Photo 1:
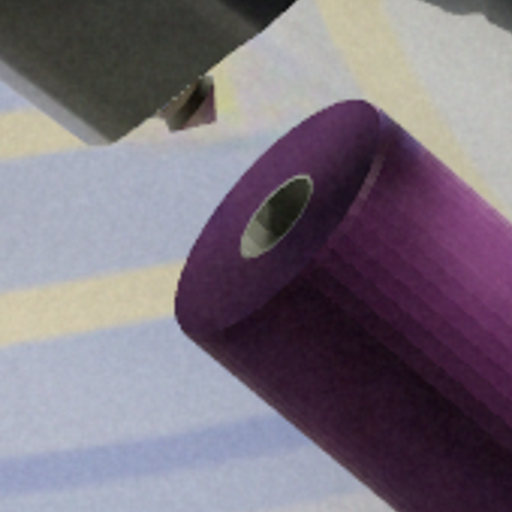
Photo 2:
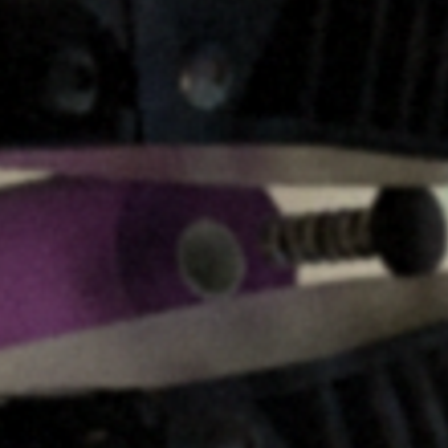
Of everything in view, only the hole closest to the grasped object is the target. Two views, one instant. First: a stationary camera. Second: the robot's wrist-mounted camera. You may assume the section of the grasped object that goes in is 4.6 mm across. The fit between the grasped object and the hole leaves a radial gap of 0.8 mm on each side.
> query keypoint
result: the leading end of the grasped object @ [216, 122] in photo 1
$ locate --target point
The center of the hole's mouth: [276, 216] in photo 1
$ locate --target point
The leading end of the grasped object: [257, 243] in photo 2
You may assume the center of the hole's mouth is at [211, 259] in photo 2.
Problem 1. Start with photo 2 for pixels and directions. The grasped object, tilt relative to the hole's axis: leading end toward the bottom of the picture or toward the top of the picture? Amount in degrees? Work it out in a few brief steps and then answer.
Leading end at [257, 243]
10 mm back along its center line: [364, 233]
If it were straight, that would be at [353, 225]
The difference has a component of 9.6 px toward the bottom of the picture
At about 12.46 px/mm, that's 9.6 / 12.46 = 0.8 mm
Its tail end leans asin(0.8 / 10) = 5° that way, so its leading end points toward the top of the picture
Answer: 5° up
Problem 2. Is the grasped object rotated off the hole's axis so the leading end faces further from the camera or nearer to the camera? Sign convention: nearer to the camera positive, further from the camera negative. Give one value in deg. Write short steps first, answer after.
If it were straight, the grasped object would be seen about 45° from end-on
It's seen about 52° from end-on
Its tail end leans 52 - 45 = 7° further from the camera, so its leading end points nearer to the camera
Answer: 7
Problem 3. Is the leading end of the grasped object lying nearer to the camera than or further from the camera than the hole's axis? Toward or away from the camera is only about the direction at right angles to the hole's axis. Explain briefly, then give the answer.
Photo 2: leading end at [257, 243], hole at [211, 259]
Photo 1: leading end at [216, 122], hole at [276, 216]
Let g be the gap along the axis, d the offset away from photo 2's camera, and s the offset downward in photo 2
s ≈ -0.6 mm
In photo 2 it looks 3.6 mm out along the axis: 0.7 g + 0.72 d = 3.6
In photo 1 it looks -2.1 mm across the axis (down is positive): 0.83 d - 0.55 s = -2.1
Solving: g = 8.2 mm, d = -2.9 mm
Answer: Nearer
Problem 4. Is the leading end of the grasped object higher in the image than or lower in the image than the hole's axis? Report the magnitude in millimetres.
0.6 mm higher
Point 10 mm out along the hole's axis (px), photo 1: [164, 121]
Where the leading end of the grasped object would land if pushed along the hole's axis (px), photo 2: [181, 257]
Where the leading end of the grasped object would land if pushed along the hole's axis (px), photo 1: [306, 199]
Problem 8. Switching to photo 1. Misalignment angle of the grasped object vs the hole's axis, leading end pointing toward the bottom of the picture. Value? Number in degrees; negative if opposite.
-3
